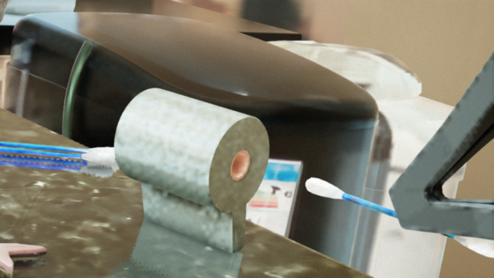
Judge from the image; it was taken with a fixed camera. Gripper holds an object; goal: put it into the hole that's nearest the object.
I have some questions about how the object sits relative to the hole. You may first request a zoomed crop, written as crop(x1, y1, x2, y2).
crop(220, 60, 410, 250)
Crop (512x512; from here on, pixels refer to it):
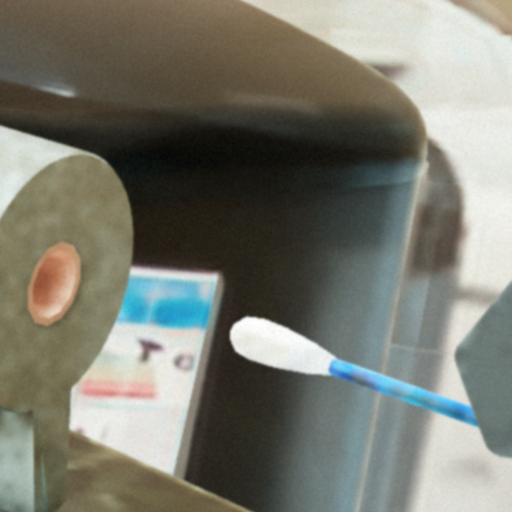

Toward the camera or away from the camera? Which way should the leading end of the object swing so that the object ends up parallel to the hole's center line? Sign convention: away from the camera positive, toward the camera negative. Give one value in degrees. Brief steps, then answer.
Leading end at [234, 331]
30 mm back along its center line: [419, 396]
If it were straight, that would be at [427, 395]
The difference has a component of 6.9 px toward the camera
At about 3.34 px/mm, that's 6.9 / 3.34 = 2.1 mm
Its tail end leans asin(2.1 / 30) = 4° that way, so its leading end points away from the camera
Answer: -4

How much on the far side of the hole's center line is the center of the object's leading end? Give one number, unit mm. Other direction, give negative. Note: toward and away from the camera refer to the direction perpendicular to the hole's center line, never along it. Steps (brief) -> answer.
Leading end at [234, 331], hole at [54, 283]
Gap along the axis ≈ 29.7 mm
Pushed straight in, it lands at [60, 273]
Its miss has a component of 2.0 px away from the camera
Scale that way ≈ 3.9 px/mm
Offset = 2.0 / 3.9 = 0.5 mm
Answer: 0.5

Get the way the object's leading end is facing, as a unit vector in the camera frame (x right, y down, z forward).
[-0.75, -0.25, 0.61]

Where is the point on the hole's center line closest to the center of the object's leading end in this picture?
[228, 342]
